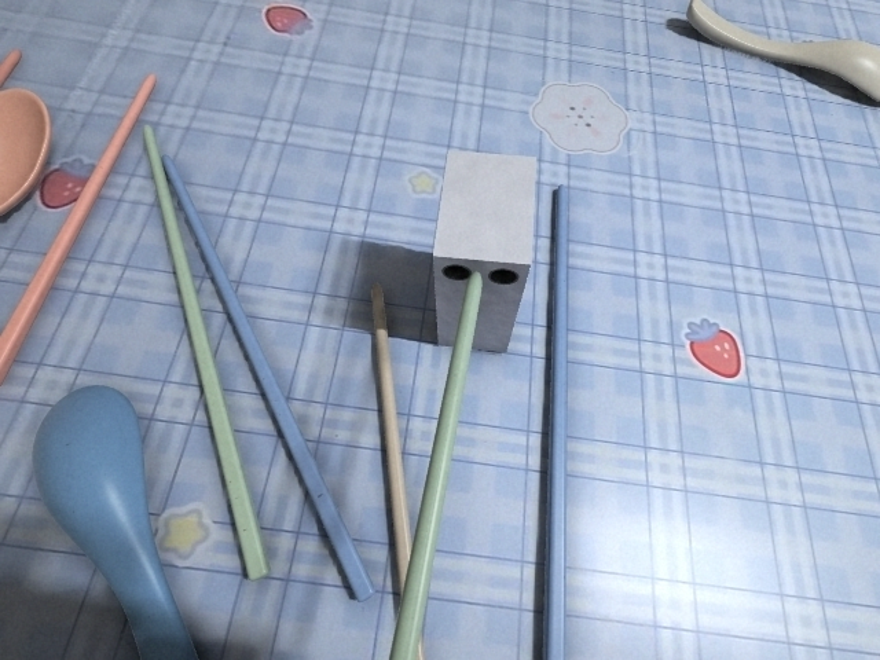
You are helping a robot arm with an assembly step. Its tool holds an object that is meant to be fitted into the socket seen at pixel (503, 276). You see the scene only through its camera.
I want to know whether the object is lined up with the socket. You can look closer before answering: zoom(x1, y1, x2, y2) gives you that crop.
zoom(420, 210, 560, 350)
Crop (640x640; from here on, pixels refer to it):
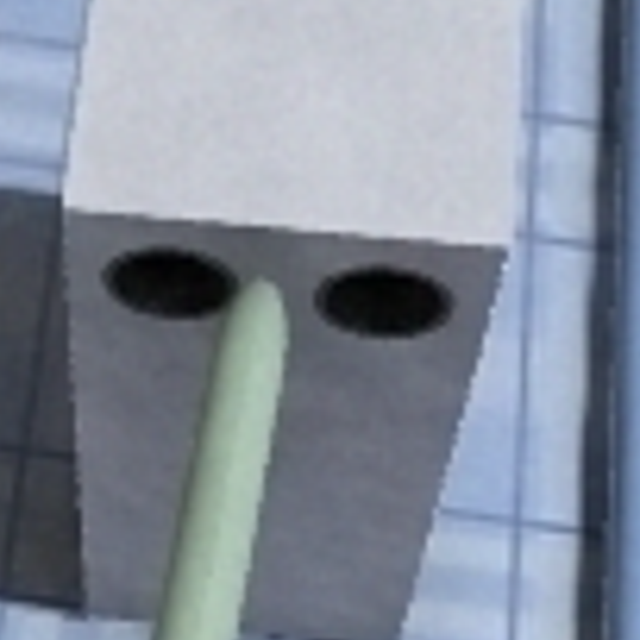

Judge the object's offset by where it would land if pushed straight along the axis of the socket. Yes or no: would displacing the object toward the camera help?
No

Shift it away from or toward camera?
Away

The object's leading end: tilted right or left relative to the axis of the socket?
Right
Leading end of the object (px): [262, 280]
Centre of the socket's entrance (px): [383, 303]
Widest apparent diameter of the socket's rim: 120 px
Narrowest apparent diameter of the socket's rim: 62 px
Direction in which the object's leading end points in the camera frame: [0.19, -0.89, 0.42]
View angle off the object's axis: 58 deg
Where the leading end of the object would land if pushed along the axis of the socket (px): [263, 262]
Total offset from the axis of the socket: 9.8 mm
